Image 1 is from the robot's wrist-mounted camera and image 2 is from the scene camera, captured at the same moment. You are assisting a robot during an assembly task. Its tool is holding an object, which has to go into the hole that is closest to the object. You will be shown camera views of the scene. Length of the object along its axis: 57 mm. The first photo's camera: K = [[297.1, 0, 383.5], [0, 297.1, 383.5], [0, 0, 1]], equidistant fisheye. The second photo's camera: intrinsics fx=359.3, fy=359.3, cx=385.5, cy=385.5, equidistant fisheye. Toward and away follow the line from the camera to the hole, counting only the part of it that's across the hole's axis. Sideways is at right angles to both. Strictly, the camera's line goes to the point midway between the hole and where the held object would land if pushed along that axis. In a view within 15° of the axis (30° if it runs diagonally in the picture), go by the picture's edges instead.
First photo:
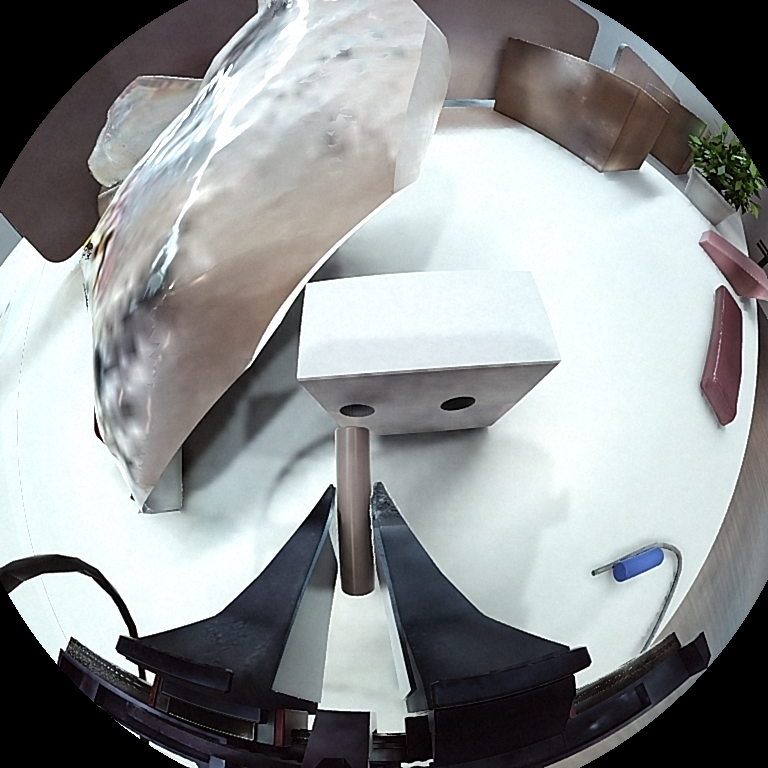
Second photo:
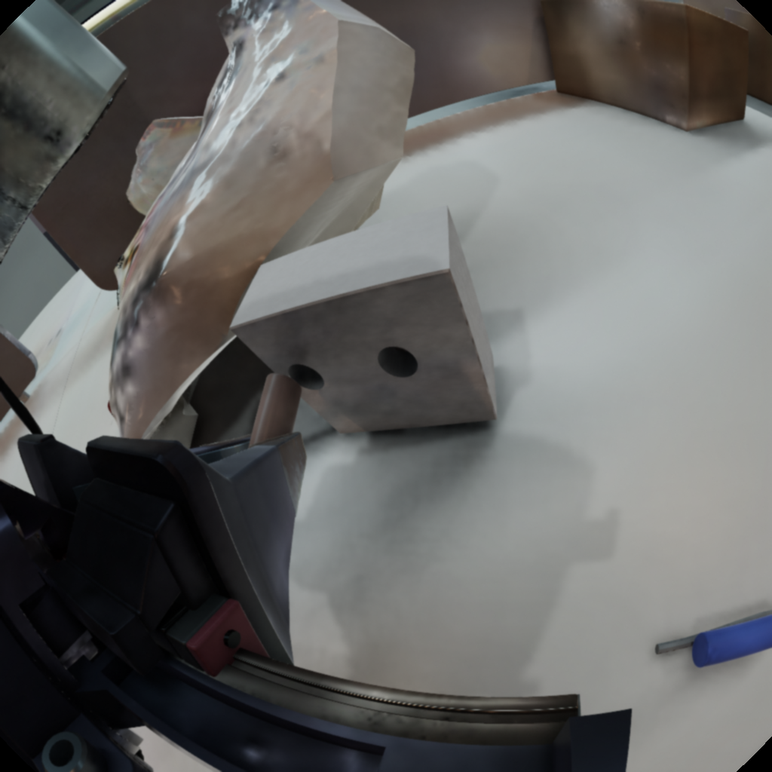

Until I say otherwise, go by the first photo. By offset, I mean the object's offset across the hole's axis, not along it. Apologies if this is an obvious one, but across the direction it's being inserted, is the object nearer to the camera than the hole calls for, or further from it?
nearer
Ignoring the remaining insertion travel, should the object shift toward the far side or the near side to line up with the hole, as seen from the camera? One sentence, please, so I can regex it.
It should shift toward the far side.
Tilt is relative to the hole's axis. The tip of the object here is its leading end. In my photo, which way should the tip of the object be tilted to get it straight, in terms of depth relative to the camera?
Away from the camera
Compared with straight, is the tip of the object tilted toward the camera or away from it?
The tip is tilted 4.3° toward the camera.
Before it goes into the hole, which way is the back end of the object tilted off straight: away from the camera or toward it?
The back end is tilted 4.3° away from the camera.
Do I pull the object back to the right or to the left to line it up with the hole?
right
